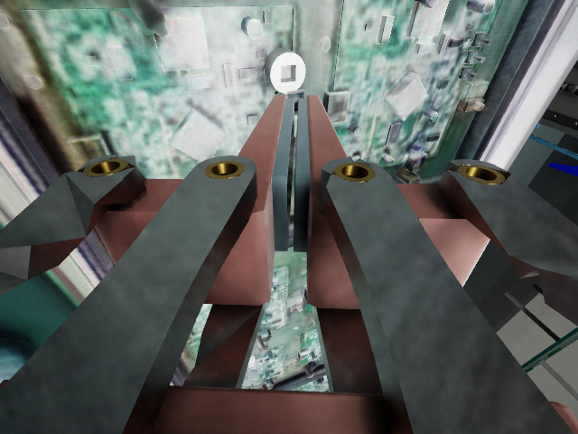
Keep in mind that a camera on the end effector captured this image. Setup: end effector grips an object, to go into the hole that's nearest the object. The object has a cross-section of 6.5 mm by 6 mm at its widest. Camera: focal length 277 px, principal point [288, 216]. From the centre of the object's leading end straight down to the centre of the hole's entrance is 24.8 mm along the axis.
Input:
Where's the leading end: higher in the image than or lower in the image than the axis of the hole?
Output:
lower
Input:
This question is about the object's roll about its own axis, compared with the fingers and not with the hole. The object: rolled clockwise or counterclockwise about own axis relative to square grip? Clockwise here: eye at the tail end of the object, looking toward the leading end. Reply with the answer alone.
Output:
counterclockwise
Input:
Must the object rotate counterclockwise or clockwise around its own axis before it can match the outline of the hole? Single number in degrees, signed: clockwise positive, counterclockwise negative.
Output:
8
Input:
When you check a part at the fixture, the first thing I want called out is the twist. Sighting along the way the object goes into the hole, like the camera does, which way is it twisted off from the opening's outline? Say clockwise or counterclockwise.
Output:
counterclockwise
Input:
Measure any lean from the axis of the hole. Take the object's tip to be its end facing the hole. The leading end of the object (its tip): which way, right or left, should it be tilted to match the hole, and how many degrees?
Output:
Left, 24°
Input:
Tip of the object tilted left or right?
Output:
Right
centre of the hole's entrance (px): [288, 73]
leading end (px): [296, 97]
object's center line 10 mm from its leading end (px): [296, 106]
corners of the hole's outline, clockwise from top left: [280, 66], [296, 64], [295, 81], [280, 83]
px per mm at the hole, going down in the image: 2.4
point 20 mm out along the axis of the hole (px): [306, 87]
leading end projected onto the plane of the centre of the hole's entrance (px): [275, 79]
